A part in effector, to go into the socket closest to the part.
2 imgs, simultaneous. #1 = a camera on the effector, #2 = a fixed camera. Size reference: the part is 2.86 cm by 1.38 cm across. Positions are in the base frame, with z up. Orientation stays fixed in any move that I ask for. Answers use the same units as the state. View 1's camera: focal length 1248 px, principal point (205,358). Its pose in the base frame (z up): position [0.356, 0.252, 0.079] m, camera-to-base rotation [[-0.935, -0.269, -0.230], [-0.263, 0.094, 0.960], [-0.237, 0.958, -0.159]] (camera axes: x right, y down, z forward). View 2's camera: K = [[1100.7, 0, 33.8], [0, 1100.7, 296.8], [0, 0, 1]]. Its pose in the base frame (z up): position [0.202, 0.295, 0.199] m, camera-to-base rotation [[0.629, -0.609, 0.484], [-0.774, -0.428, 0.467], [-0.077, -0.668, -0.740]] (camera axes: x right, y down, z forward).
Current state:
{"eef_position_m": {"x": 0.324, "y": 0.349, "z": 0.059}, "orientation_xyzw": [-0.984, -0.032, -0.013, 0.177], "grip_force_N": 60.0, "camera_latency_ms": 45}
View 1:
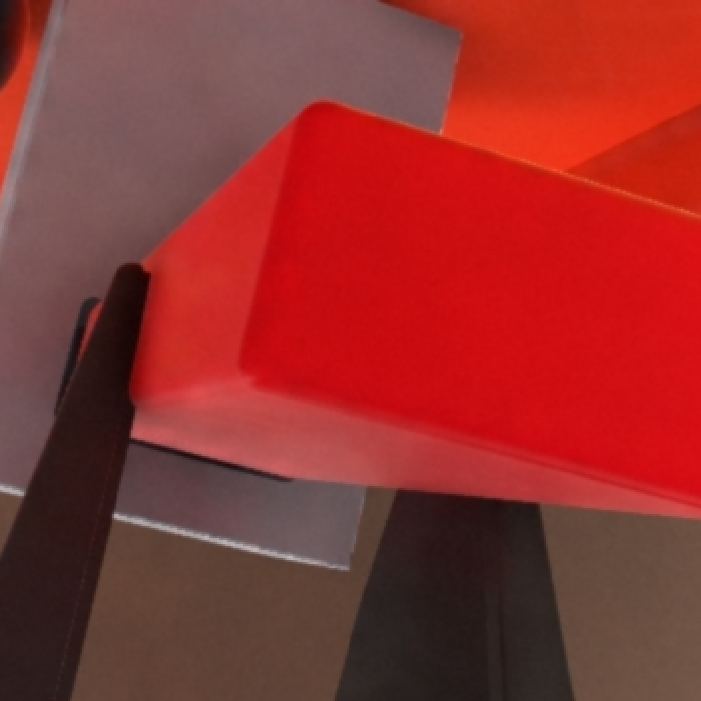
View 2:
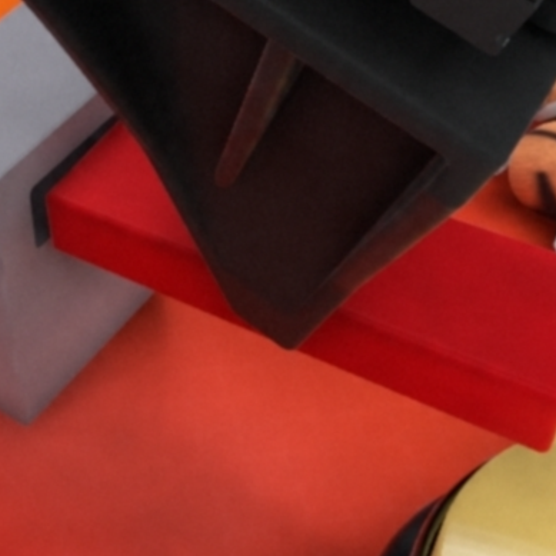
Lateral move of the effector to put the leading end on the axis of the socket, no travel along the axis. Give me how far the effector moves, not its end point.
{"x": 0.000, "y": 0.000, "z": 0.000}
